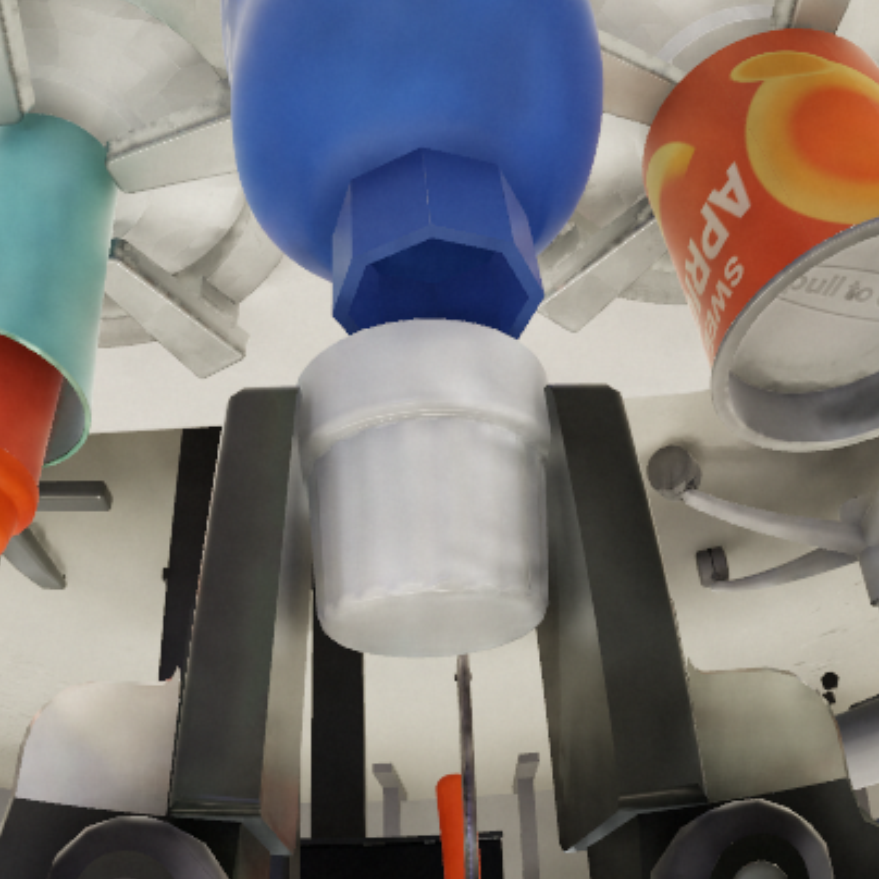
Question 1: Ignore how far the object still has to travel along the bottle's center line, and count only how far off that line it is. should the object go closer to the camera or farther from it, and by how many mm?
closer to the camera, 9 mm

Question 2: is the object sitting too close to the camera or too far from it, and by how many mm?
too far from the camera, 9 mm

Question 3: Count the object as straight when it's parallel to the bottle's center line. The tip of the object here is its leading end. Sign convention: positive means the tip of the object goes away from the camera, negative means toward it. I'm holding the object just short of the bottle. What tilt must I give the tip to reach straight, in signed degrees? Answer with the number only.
2

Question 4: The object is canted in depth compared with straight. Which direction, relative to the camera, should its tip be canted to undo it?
Away from the camera

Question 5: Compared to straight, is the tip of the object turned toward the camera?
Yes

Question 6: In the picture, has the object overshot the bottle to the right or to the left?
It has overshot to the left.
